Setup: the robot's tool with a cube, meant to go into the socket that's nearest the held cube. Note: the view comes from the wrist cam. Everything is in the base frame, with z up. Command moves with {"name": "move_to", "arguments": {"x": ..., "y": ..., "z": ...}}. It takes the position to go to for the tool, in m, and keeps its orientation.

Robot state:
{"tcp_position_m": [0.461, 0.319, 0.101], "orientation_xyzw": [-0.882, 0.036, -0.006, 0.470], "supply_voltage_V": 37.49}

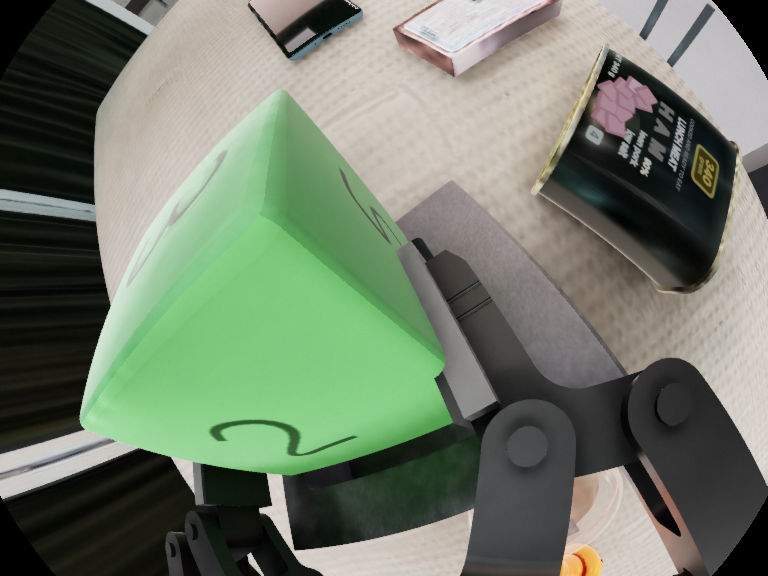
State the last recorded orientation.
[-0.882, 0.036, -0.006, 0.470]
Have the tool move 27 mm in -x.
{"name": "move_to", "arguments": {"x": 0.434, "y": 0.319, "z": 0.101}}
